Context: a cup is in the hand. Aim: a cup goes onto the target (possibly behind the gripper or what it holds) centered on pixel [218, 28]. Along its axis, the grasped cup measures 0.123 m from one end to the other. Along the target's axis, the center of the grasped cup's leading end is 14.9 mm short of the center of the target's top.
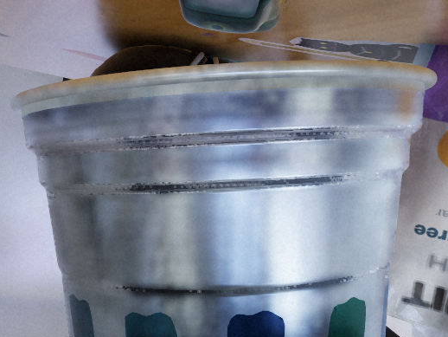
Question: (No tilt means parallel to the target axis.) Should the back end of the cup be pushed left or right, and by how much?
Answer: Left, 13°

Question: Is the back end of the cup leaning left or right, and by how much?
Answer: Right, 13°

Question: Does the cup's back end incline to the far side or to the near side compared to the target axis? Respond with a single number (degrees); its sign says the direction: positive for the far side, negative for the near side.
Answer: 0

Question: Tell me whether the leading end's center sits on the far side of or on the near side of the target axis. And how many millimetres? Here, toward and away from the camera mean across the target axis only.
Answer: Near side, 2.1 mm

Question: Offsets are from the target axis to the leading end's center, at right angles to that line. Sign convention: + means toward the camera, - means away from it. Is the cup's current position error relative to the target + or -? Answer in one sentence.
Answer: The error is +.

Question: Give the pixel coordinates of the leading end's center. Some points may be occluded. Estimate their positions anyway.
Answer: (215, 92)

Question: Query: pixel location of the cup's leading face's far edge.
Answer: (211, 107)

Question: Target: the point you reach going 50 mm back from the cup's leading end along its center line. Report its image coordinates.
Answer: (220, 295)

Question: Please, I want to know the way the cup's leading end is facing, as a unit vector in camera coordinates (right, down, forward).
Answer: [-0.05, -0.99, -0.15]

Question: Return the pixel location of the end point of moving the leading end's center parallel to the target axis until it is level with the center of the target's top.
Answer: (227, 28)
